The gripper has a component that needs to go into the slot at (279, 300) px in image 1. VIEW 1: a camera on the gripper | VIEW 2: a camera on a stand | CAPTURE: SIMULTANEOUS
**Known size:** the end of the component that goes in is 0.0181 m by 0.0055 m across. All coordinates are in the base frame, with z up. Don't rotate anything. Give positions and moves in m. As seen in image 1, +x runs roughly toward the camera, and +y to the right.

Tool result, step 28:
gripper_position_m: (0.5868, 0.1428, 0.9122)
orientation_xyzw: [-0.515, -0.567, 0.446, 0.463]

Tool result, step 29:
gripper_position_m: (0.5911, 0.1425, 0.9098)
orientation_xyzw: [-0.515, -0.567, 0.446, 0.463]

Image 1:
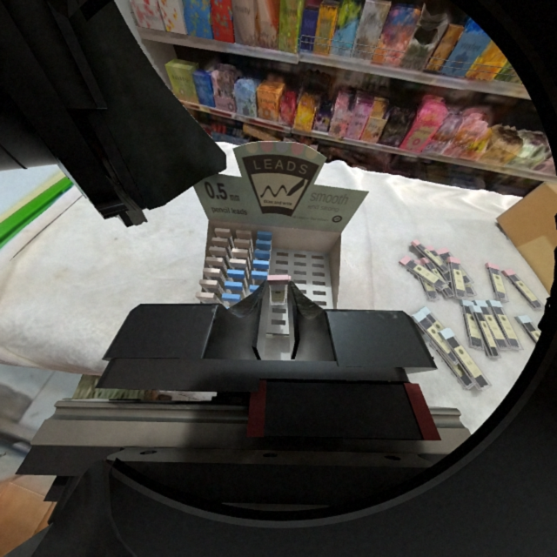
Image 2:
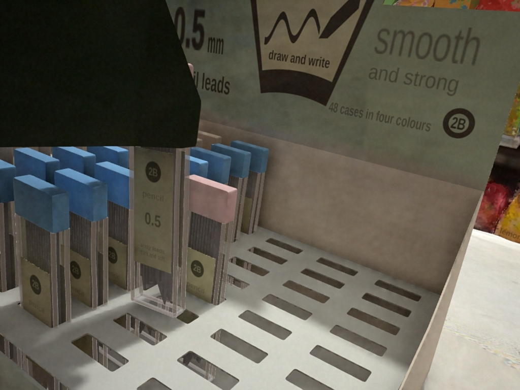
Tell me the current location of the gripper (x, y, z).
(0.5911, 0.1425, 0.9098)
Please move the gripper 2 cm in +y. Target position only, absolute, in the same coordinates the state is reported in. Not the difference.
(0.5911, 0.1625, 0.9098)
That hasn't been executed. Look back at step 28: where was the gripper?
(0.5868, 0.1428, 0.9122)
